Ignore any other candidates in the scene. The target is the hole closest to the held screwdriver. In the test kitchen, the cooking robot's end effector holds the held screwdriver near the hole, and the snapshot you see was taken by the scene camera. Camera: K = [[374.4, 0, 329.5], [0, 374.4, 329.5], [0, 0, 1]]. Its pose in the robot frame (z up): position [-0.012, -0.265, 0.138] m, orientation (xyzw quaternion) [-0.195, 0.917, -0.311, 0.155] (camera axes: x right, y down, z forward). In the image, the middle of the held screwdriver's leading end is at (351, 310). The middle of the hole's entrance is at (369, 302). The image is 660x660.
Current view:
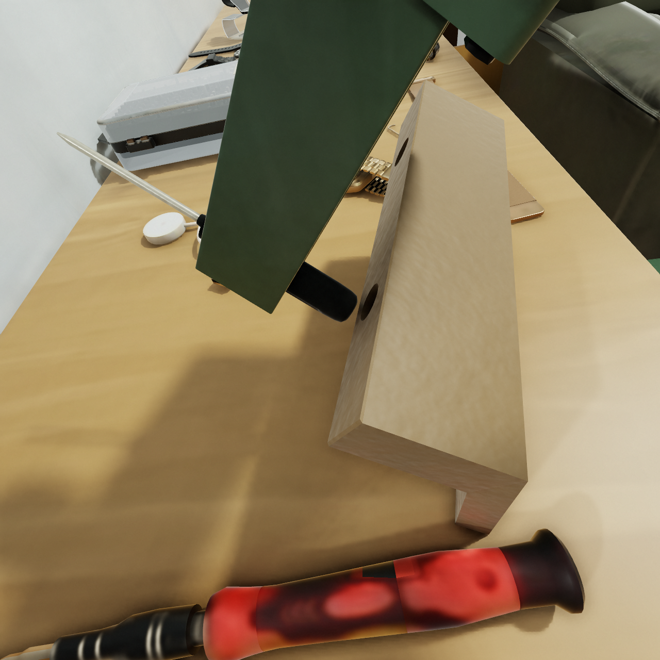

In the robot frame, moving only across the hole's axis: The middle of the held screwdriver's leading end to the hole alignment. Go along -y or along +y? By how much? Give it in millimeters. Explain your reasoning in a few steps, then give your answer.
Move down in the image ≈ -4.1 mm, along [0.12, 0.80, -0.59]
Move farther from the camera ≈ -8.6 mm, along [0.53, -0.55, -0.64]
y: -4.1 × 0.8 + -8.6 × -0.55 = 1.5 mm
So: +y, 1.5 mm
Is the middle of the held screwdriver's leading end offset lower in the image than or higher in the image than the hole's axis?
lower
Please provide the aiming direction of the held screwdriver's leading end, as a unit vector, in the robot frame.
[-0.83, -0.08, -0.55]
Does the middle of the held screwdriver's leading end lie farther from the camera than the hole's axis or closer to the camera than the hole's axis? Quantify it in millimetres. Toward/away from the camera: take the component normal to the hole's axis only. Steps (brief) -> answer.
Leading end at (351, 310), hole at (369, 302)
Gap along the axis ≈ 2.1 mm
Pushed straight in, it lands at (357, 313)
Its miss has a component of 6.3 px farther from the camera
Scale that way ≈ 0.74 px/mm
Offset = 6.3 / 0.74 = 8.5 mm
So: farther, 8.5 mm
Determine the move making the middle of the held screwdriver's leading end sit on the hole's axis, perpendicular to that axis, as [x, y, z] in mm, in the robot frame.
[-5.0, 1.5, 8.0]
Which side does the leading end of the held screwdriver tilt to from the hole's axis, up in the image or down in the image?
down
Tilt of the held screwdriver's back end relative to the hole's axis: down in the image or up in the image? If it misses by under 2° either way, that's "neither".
up
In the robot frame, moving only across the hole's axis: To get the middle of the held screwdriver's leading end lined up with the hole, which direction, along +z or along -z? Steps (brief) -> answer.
Move down in the image ≈ -4.1 mm, along [0.12, 0.80, -0.59]
Move farther from the camera ≈ -8.6 mm, along [0.53, -0.55, -0.64]
z: -4.1 × -0.59 + -8.6 × -0.64 = 7.9 mm
So: +z
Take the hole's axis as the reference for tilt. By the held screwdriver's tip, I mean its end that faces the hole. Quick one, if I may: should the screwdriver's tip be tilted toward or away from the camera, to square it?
Away
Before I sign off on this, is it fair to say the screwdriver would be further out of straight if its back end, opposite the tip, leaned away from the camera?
Yes
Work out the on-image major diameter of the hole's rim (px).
41 px
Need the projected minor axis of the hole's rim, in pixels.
9 px
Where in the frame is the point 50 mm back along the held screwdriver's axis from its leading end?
(199, 218)
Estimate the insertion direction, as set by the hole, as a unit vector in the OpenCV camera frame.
[0.92, 0.36, 0.15]
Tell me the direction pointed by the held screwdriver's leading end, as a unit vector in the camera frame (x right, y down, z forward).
[0.85, 0.51, 0.13]
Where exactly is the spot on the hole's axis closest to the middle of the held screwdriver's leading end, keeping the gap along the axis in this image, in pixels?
(362, 299)
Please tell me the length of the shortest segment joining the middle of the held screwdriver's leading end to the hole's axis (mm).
9.5 mm
